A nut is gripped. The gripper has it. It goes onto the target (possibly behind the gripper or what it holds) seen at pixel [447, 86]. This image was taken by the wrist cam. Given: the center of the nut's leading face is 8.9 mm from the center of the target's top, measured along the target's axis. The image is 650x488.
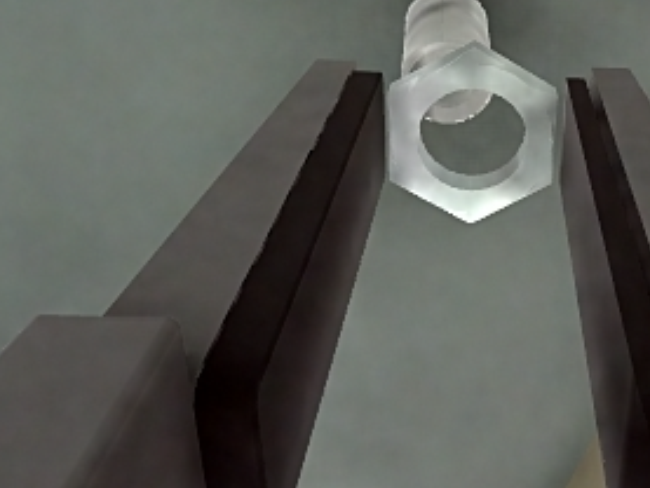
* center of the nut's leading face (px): (472,127)
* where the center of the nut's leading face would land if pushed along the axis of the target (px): (469,87)

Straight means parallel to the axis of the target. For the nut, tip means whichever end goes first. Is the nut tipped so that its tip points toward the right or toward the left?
Its tip points toward the right.

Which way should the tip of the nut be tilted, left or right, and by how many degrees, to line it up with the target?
Left, 3 degrees

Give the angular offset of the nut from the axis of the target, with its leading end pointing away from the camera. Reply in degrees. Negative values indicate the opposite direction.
10

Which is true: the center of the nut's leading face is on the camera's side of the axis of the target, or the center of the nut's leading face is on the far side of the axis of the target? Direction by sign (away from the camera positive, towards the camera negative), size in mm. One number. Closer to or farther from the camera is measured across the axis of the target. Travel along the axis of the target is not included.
0.3
